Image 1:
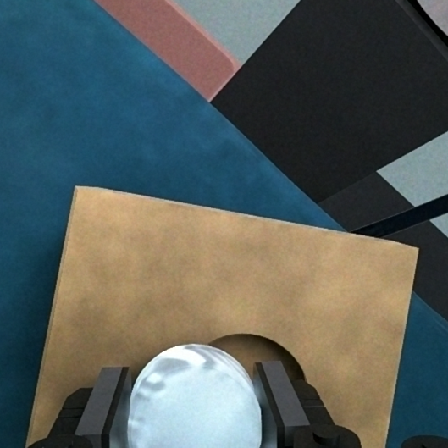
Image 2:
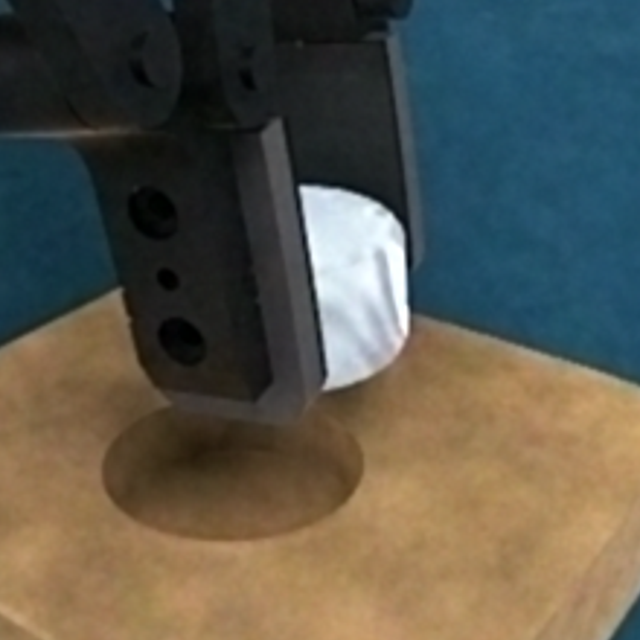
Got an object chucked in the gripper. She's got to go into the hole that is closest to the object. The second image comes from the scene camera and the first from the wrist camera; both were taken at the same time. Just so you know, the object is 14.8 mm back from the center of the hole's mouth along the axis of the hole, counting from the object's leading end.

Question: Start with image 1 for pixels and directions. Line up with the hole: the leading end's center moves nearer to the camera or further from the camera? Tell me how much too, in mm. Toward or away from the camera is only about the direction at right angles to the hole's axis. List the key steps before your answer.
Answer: Image 1: leading end at (193, 406), hole at (243, 400)
Image 2: leading end at (293, 332), hole at (231, 460)
Let g be the gap along the axis, d the offset away from image 1's camera, and s the offset to the right in image 1
s ≈ -13.3 mm
In image 1 it looks 0.8 mm out along the axis: 0.33 g + 0.94 d + 0.11 s = 0.8
In image 2 it looks 17.6 mm out along the axis: 0.84 g + 0.3 d - 0.45 s = 17.6
Solving: g = 14.8 mm, d = -2.8 mm
=> Further, 2.8 mm
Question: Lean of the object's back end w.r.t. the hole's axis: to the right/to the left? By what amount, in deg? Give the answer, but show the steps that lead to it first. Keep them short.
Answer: Leading end at (193, 406)
10 mm back along its center line: (193, 421)
If it were straight, that would be at (190, 421)
The difference has a component of 2.6 px to the right
At about 4.18 px/mm, that's 2.6 / 4.18 = 0.6 mm
Its back end leans asin(0.6 / 10) = 3° that way, so its leading end points to the left
=> Right, 3°
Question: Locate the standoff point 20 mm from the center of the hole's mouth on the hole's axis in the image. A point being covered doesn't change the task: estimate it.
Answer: (244, 428)
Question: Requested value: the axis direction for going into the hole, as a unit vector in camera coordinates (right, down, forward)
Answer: [0.00, 0.03, 1.00]
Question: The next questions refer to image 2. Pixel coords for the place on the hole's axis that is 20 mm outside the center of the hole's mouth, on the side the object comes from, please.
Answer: (225, 332)
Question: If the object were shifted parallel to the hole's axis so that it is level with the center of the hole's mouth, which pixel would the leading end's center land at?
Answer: (294, 422)
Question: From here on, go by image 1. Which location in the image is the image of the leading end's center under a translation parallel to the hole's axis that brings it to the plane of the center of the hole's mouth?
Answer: (197, 387)
